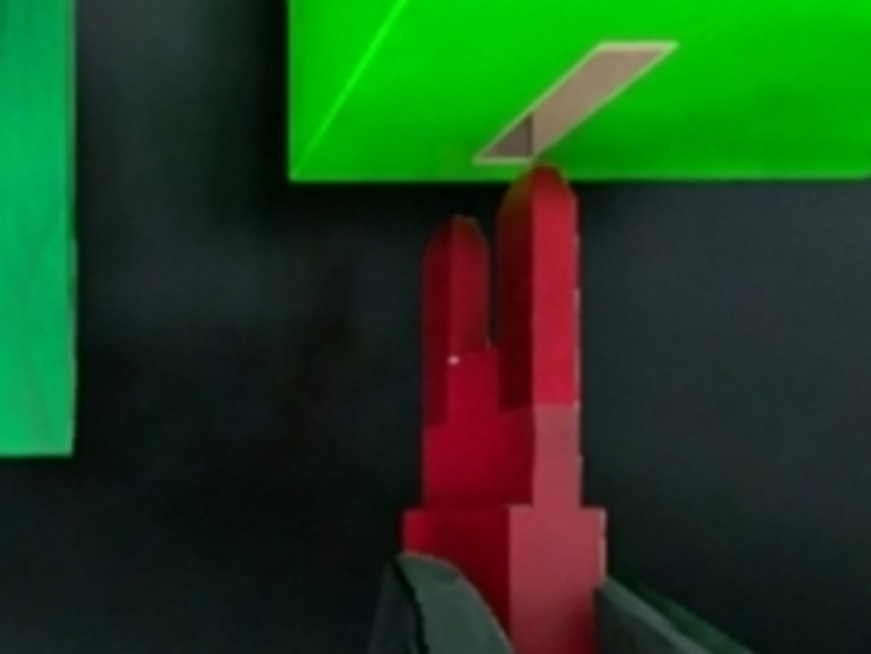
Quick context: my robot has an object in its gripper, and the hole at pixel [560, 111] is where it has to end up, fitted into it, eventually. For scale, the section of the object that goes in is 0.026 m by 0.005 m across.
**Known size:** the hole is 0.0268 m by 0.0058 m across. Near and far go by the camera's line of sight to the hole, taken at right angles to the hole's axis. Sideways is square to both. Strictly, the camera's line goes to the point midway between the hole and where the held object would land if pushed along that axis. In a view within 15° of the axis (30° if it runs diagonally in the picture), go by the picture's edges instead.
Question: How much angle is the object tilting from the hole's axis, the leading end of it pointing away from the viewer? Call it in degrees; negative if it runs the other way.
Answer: +1
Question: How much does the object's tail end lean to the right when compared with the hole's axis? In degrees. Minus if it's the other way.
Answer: 0
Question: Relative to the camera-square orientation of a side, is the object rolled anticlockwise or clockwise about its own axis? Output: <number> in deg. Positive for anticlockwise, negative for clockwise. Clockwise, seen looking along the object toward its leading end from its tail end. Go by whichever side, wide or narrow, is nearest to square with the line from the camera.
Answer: -27
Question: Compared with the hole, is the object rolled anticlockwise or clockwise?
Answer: clockwise
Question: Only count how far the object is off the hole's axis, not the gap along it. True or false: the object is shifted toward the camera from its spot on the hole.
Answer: False
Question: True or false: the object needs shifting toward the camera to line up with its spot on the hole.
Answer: True
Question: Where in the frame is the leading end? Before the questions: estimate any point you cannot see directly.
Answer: [491, 198]
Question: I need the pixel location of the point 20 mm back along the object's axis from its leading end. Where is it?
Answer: [493, 369]
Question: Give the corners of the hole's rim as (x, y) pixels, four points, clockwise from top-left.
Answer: [478, 157], [597, 51], [666, 50], [531, 157]
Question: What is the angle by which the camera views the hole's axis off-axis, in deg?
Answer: 70
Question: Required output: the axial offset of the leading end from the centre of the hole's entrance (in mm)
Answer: 3.1
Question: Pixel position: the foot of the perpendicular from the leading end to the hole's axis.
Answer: [560, 142]
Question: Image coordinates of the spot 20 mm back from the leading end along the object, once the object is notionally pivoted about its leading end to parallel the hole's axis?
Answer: [494, 370]
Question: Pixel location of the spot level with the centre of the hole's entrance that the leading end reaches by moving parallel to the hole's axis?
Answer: [491, 172]
